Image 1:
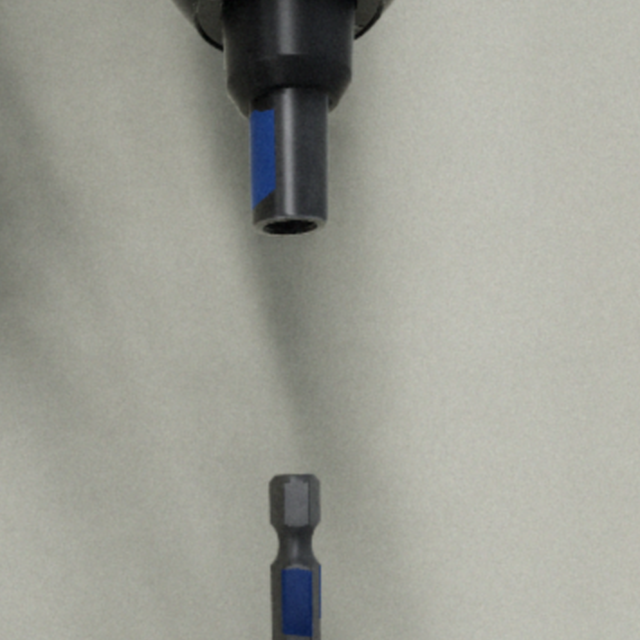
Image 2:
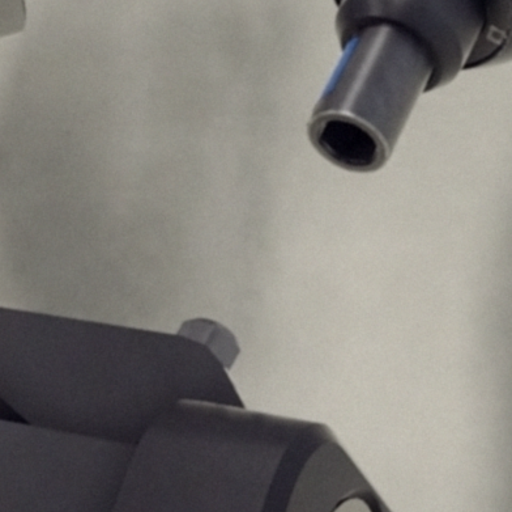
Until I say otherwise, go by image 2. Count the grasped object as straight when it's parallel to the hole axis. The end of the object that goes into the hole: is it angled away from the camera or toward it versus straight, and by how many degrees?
Away from the camera, 2.6°
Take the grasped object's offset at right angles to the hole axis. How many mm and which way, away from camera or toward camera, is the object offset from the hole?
5.1 mm toward the camera.
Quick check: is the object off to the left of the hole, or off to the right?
It's off to the left.
